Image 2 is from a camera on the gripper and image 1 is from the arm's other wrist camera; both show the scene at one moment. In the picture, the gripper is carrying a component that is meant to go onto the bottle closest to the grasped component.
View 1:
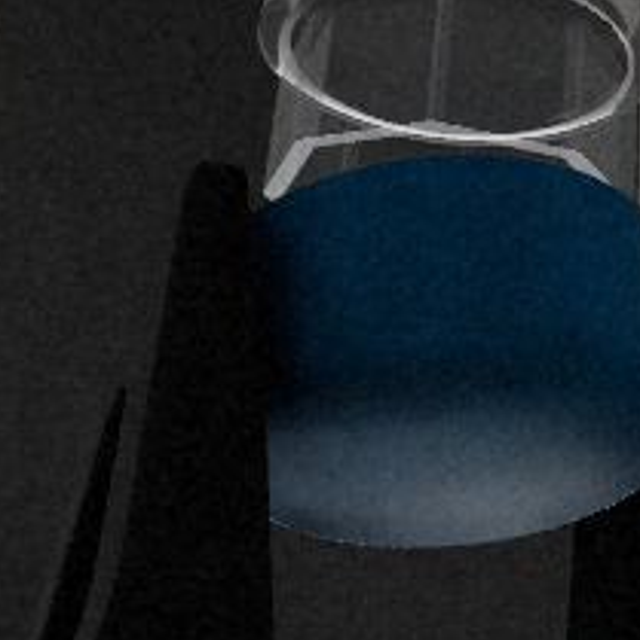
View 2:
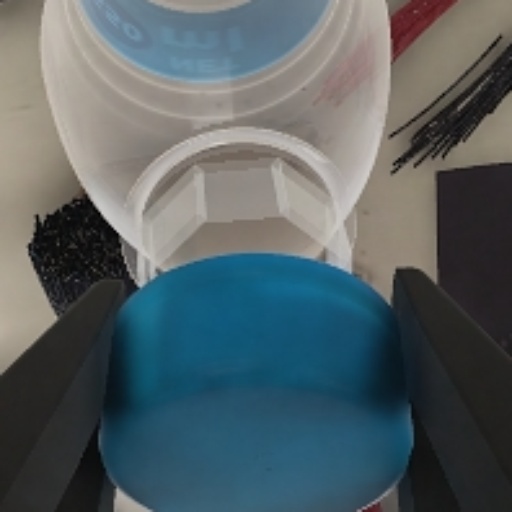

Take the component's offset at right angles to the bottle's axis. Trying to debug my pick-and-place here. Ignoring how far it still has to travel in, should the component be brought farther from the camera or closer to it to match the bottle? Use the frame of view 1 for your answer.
Farther
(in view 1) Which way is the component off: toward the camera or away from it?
Toward the camera, 0.8 mm.
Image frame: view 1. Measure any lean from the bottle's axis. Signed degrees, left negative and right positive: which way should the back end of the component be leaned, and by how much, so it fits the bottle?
-9°
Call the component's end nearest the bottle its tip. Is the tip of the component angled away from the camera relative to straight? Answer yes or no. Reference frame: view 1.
yes
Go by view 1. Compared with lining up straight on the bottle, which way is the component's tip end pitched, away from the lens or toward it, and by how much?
Away from the lens, 11°
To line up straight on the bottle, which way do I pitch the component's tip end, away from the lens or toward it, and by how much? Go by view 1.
Toward the lens, 11°
